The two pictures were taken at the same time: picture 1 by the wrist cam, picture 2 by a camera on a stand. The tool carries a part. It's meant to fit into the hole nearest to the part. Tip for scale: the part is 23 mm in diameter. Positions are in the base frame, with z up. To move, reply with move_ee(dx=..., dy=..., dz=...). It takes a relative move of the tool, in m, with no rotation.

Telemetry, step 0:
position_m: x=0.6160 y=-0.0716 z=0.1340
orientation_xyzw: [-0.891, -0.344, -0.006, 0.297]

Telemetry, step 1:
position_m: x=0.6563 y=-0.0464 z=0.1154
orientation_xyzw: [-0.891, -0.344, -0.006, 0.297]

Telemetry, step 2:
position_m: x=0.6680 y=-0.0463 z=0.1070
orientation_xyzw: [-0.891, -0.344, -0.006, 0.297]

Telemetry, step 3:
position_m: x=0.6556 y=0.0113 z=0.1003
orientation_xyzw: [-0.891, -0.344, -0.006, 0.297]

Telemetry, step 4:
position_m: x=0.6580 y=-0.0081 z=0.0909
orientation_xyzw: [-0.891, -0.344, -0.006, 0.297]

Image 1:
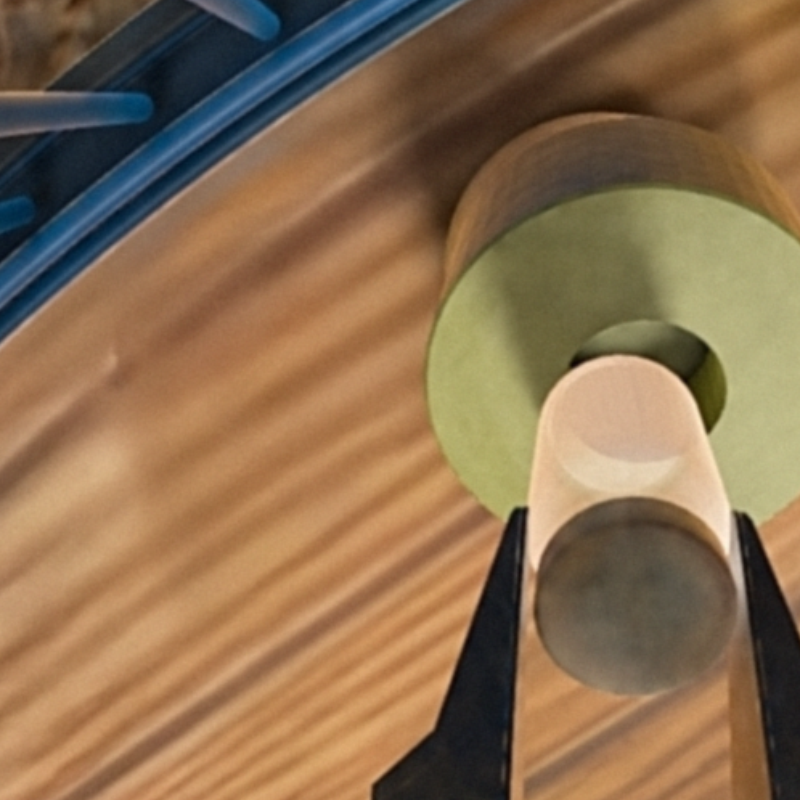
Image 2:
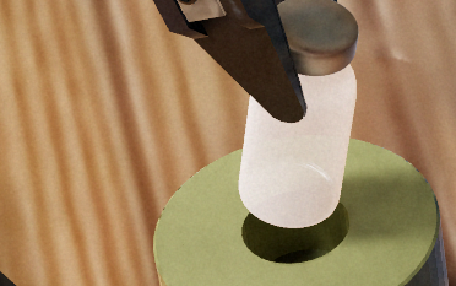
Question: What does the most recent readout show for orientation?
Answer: [-0.891, -0.344, -0.006, 0.297]
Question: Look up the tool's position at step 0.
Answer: x=0.6160 y=-0.0716 z=0.1340
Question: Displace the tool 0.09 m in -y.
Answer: move_ee(dx=0.0000, dy=-0.0900, dz=0.0000)
